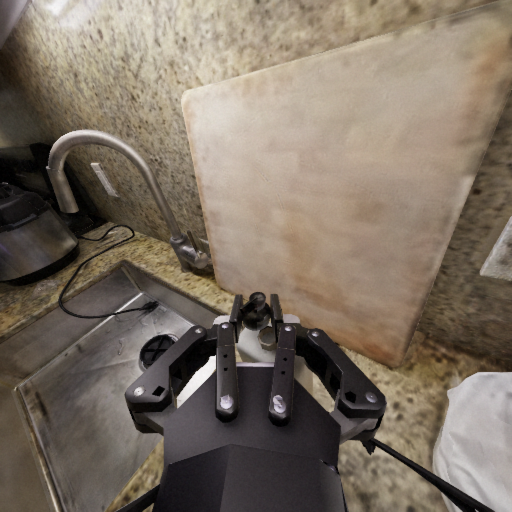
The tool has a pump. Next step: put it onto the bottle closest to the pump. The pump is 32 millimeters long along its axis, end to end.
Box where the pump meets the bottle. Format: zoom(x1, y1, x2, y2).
zoom(220, 280, 320, 380)
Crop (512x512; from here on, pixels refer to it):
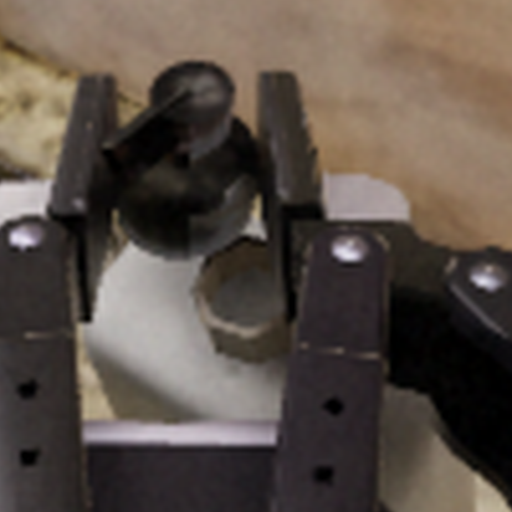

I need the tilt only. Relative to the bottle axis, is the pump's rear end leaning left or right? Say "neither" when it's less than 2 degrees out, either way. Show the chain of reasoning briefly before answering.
Lower end at [185, 202]
30 mm back along its center line: [192, 91]
If it were straight, that would be at [155, 91]
The difference has a component of 35.5 px right
At about 6.08 px/mm, that's 35.5 / 6.08 = 5.8 mm
Its rear end leans asin(5.8 / 30) = 11° that way, so its lower end points left
=> right

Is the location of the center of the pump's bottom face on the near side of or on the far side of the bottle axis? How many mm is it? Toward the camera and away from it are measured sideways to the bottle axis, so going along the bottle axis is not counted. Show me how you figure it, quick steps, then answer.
Lower end at [185, 202], bottle at [248, 283]
Gap along the axis ≈ 6.0 mm
Pushed straight on, it lands at [191, 222]
Its miss has a component of 73.8 px to the far side
Scale that way ≈ 4.84 px/mm
Offset = 73.8 / 4.84 = 15.2 mm
=> 15.2 mm to the far side

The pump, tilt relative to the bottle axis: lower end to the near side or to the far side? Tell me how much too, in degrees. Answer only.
3 degrees to the far side

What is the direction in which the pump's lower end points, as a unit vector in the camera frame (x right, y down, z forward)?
[-0.03, 0.79, 0.61]

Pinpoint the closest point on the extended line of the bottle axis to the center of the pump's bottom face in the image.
[243, 263]
